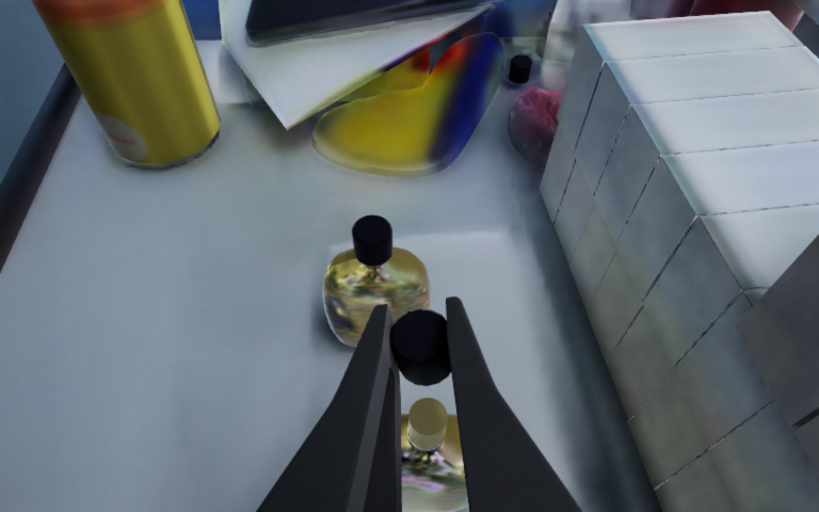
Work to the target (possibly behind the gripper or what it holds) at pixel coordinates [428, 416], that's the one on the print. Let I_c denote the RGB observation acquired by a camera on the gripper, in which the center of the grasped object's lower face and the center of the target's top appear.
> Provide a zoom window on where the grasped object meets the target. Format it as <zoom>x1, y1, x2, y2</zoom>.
<zoom>320, 300, 490, 470</zoom>
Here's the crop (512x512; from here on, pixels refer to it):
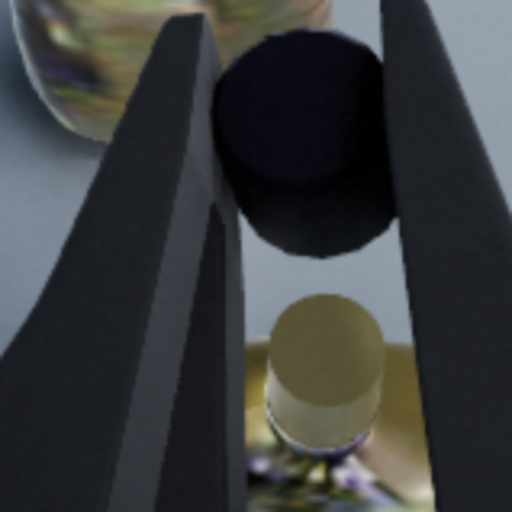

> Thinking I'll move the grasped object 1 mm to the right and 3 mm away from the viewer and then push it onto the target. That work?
Not yet. That move goes the wrong way. Swing the grasped object's top 8° to the right and 3° away from the viewer, pivoting on its leading end. Move the grasped object 1 mm to the right and 3 mm toward the viewer. Then slide it straight on.

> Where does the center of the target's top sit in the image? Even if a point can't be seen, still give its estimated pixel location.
[326, 348]

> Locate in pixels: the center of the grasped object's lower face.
[322, 177]

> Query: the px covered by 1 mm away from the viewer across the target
9.8

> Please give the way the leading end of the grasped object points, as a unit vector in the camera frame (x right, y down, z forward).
[0.15, 0.57, 0.81]

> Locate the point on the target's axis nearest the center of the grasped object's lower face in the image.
[335, 214]

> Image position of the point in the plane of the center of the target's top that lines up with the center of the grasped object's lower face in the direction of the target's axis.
[315, 314]
